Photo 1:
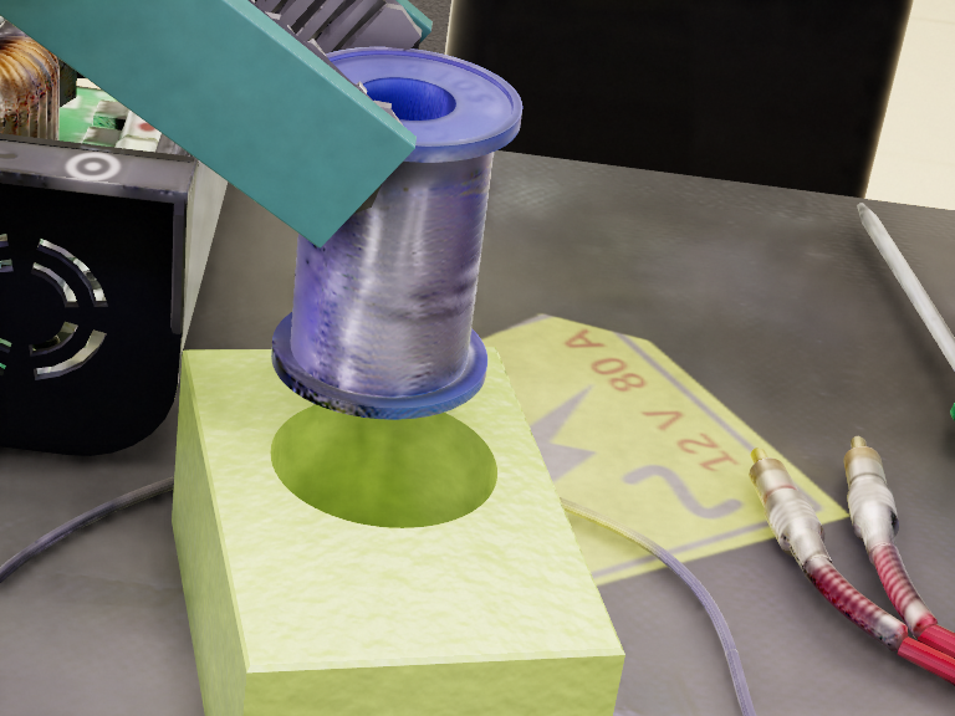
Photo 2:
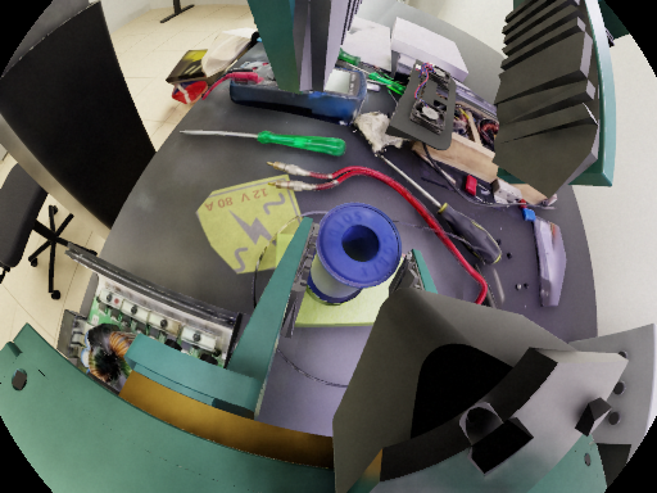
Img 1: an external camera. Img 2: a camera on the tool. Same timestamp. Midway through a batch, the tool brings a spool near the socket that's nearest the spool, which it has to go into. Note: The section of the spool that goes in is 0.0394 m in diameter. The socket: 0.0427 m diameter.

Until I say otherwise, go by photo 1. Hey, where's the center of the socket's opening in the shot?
(385, 459)
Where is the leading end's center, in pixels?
(380, 360)
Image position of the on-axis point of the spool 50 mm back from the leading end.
(401, 110)
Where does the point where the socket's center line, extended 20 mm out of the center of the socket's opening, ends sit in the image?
(396, 369)
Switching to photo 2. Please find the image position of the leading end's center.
(336, 272)
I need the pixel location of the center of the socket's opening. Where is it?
(331, 276)
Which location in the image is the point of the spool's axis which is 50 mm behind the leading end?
(359, 245)
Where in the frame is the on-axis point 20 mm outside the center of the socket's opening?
(338, 268)
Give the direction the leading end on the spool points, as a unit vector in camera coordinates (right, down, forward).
[-0.18, 0.33, 0.93]
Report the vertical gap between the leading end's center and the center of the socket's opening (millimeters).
20.8 mm
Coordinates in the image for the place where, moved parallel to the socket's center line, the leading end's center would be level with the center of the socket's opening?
(329, 280)
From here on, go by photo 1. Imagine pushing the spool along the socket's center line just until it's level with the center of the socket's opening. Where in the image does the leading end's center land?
(368, 454)
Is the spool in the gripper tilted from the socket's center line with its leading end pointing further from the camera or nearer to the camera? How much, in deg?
nearer, 0.5°
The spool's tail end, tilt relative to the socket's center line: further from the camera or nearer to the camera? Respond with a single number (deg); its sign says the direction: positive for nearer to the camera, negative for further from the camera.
-0.5
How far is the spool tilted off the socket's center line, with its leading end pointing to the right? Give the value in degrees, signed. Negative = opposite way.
1.7
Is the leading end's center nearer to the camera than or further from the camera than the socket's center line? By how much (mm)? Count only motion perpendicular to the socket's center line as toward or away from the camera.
further, 1.1 mm
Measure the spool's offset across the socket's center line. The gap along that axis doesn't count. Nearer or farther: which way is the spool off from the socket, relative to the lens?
Farther
